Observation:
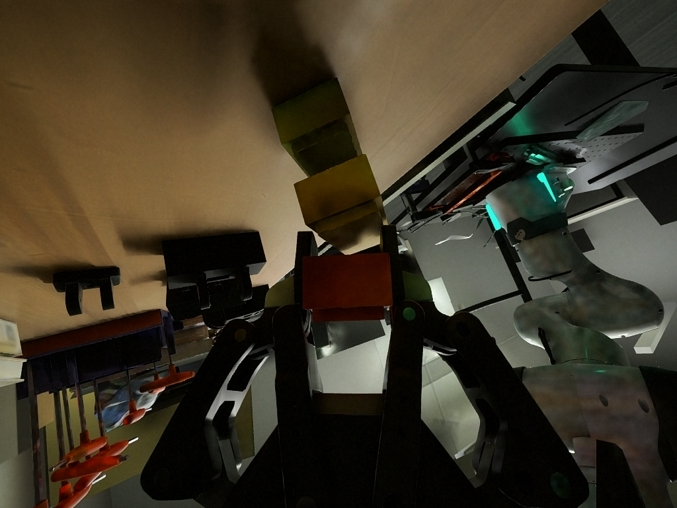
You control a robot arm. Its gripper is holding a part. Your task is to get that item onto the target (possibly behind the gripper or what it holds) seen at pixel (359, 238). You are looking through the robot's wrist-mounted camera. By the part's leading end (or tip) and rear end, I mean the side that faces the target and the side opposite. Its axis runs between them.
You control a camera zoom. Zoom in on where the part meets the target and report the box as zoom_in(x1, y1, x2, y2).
zoom_in(210, 140, 450, 380)
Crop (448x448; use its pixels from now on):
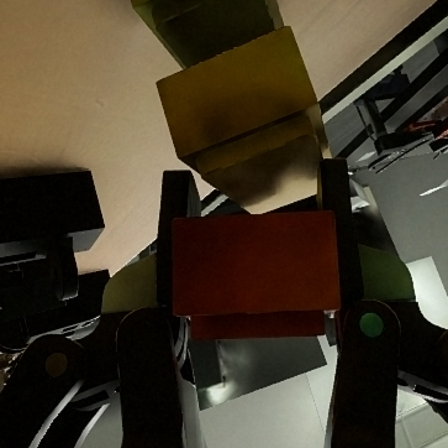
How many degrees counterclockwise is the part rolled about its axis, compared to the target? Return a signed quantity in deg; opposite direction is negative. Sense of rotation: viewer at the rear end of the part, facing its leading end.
-11
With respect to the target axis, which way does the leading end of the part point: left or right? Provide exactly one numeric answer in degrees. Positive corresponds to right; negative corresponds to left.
15
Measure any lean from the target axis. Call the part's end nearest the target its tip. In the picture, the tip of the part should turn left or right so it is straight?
left
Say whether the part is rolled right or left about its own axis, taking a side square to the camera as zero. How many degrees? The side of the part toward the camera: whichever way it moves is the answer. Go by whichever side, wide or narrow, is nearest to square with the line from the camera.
left, 1°
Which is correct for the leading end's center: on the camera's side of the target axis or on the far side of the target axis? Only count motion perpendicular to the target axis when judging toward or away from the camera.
camera's side
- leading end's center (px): (257, 240)
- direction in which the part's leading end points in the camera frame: [-0.03, -0.97, 0.22]
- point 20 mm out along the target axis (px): (302, 255)
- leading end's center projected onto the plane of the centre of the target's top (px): (242, 193)
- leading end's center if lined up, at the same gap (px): (294, 230)
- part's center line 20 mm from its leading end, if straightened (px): (281, 317)
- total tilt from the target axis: 15°
